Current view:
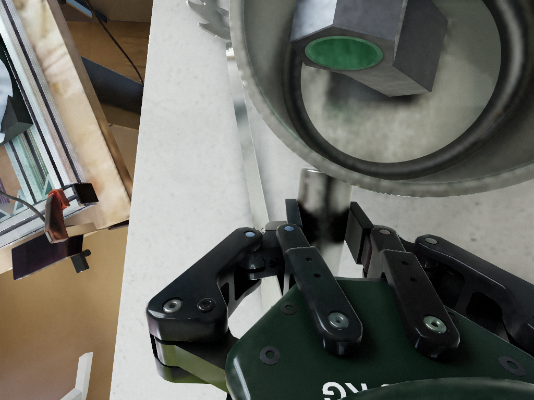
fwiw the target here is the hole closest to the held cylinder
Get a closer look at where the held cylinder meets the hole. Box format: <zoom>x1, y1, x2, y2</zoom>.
<zoom>190, 0, 500, 310</zoom>
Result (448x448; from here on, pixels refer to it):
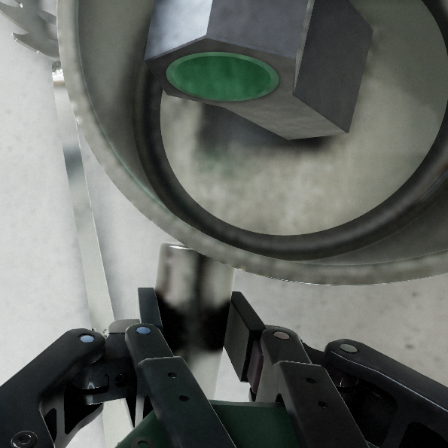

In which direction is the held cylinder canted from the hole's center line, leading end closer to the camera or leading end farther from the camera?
Closer

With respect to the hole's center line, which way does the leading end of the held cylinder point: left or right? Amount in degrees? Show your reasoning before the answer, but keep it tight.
Leading end at (198, 245)
30 mm back along its center line: (188, 316)
If it were straight, that would be at (184, 316)
The difference has a component of 4.2 px right
At about 2.43 px/mm, that's 4.2 / 2.43 = 1.7 mm
Its back end leans asin(1.7 / 30) = 3° that way, so its leading end points left
Answer: Left, 3°

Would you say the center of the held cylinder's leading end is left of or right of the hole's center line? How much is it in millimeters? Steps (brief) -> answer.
Leading end at (198, 245), hole at (220, 79)
Gap along the axis ≈ 61.0 mm
Pushed straight in, it lands at (229, 89)
Its miss has a component of 11.1 px right
Scale that way ≈ 2.7 px/mm
Offset = 11.1 / 2.7 = 4.1 mm
Answer: Right, 4.1 mm

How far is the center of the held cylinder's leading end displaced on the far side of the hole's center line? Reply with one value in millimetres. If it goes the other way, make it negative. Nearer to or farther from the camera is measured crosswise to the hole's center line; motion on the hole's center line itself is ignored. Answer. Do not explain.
+7.3

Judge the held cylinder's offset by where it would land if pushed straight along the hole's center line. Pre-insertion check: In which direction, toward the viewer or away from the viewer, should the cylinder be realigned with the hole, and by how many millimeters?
Toward the viewer, 7.3 mm
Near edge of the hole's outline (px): (224, 56)
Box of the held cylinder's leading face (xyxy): [160, 241, 238, 250]
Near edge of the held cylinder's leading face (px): (199, 247)
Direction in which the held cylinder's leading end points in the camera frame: [0.10, -0.98, -0.18]
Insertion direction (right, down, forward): [0.17, -0.98, -0.13]
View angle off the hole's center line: 68°
